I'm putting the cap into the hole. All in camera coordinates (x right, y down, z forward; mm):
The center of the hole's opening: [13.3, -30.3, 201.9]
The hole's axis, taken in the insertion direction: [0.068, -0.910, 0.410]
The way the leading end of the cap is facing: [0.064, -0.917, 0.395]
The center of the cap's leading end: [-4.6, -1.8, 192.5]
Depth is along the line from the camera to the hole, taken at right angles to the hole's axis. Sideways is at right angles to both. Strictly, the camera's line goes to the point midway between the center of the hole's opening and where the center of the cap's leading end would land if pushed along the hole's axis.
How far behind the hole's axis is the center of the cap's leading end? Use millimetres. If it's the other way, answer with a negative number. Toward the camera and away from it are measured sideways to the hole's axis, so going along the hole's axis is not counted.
+3.3

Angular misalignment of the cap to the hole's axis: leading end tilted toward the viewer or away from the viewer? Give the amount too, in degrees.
1° toward

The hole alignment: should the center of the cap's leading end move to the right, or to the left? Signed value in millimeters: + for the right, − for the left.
+15.7
